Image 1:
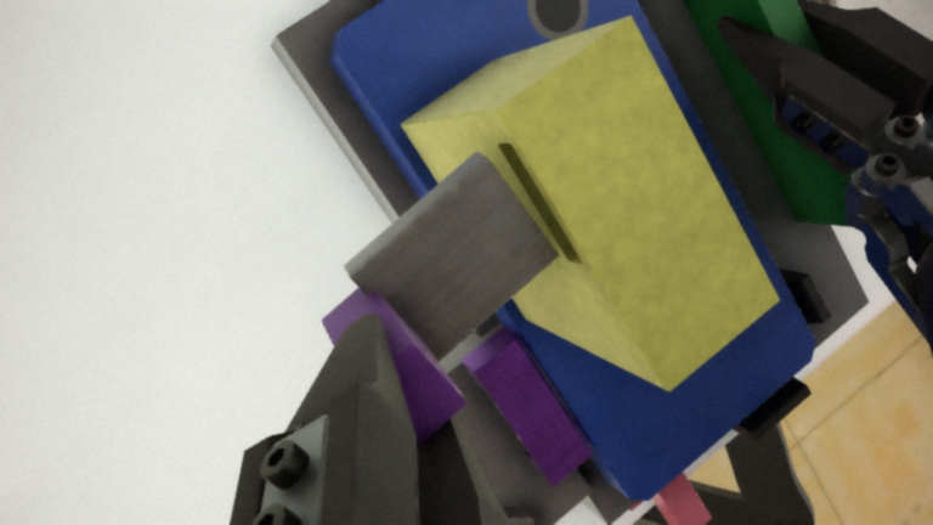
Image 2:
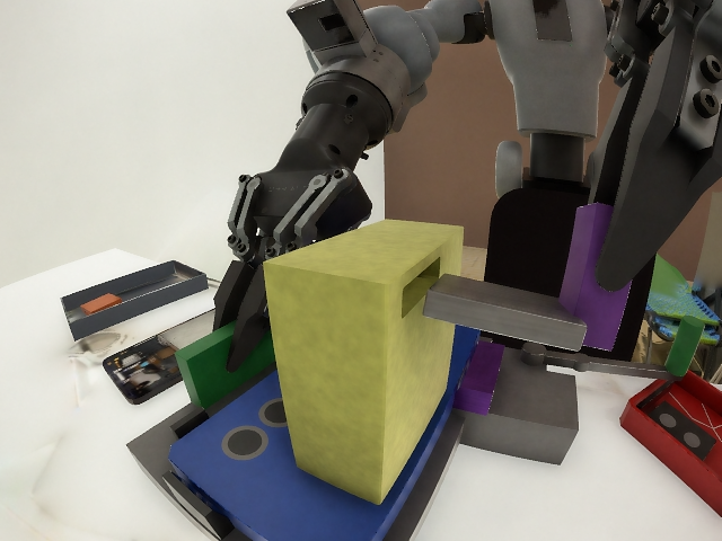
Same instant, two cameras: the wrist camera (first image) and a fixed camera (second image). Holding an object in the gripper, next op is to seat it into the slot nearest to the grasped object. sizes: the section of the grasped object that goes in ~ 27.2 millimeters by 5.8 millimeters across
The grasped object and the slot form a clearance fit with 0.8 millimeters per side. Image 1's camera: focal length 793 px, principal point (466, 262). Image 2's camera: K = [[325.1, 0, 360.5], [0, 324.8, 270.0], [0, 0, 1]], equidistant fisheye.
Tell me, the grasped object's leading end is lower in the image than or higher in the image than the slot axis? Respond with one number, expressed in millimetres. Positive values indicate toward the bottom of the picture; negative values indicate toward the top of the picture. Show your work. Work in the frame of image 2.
Leading end at (434, 291), slot at (423, 283)
Gap along the axis ≈ 3.4 mm
Pushed straight in, it lands at (420, 288)
Its miss has a component of 5.7 px toward the bottom of the picture
Scale that way ≈ 4.08 px/mm
Offset = 5.7 / 4.08 = 1.4 mm
Answer: 1.4

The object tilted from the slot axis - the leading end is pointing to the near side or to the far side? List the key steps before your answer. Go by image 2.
If it were straight, the object would be seen about 75° from end-on
It's seen about 84° from end-on
Its rear end leans 84 - 75 = 9° to the far side, so its leading end points to the near side
Answer: Near side

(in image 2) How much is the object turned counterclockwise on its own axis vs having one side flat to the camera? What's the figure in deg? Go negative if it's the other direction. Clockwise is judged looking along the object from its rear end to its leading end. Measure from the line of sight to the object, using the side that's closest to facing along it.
12

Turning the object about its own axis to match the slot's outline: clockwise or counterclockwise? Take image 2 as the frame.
Counterclockwise

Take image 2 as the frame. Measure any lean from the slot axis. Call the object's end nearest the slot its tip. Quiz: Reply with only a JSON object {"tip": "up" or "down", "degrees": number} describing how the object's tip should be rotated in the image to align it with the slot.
{"tip": "down", "degrees": 3}

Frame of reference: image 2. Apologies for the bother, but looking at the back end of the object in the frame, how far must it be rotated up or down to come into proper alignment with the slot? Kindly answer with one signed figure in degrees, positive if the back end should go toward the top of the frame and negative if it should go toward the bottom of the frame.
+3°

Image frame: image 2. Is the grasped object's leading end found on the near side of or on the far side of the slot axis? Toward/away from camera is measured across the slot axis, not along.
Near side

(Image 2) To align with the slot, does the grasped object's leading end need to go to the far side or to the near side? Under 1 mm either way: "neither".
Far side
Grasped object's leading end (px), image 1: (520, 204)
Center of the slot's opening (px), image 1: (540, 204)
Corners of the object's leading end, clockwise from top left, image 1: (476, 149), (487, 155), (561, 256), (548, 247)
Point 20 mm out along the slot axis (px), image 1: (460, 263)
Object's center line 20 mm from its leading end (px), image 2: (515, 309)
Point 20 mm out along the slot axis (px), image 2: (503, 296)
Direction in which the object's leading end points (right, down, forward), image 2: [-0.92, -0.21, 0.34]
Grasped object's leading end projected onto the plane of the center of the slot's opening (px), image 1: (533, 194)
